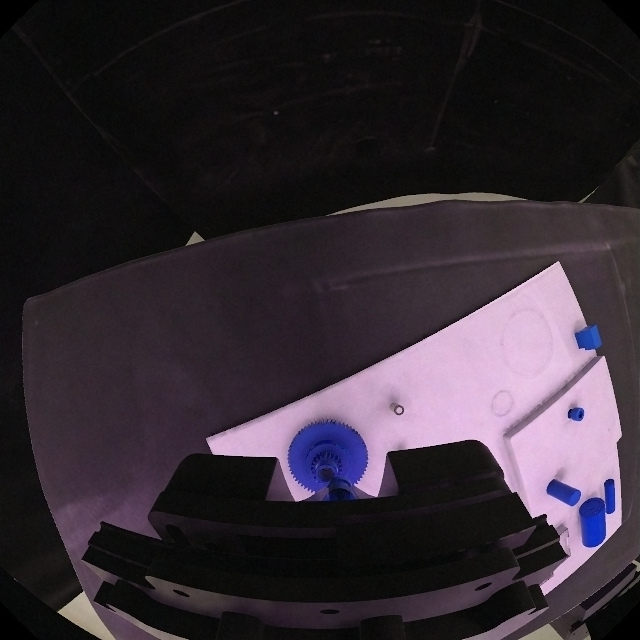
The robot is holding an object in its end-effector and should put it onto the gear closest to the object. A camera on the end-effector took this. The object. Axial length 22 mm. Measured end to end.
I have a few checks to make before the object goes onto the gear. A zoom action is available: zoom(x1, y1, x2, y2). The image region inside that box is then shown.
zoom(290, 420, 390, 520)
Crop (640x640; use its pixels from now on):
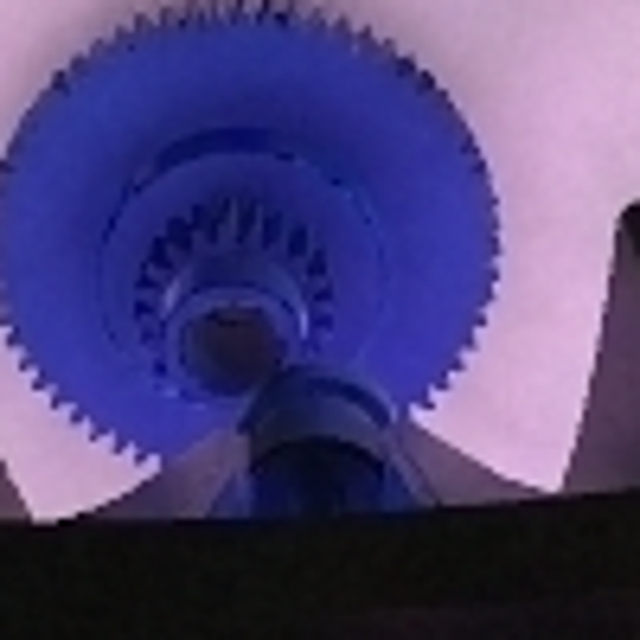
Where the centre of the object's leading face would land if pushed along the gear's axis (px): (310,332)
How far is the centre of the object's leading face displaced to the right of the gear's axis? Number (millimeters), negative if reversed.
8.1
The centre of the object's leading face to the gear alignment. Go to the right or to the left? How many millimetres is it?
Left, 8.1 mm
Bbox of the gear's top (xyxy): [157, 281, 305, 413]
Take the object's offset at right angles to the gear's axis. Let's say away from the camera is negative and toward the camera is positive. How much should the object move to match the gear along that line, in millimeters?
-1.8 mm
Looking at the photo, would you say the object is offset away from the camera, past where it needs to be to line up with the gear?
No
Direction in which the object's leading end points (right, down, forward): [0.06, 0.10, 0.99]
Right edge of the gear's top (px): (306,348)
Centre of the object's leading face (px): (316,429)
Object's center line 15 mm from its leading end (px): (317,506)
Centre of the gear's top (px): (231,348)
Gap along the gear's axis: 26.0 mm
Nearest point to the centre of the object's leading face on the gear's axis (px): (225,446)
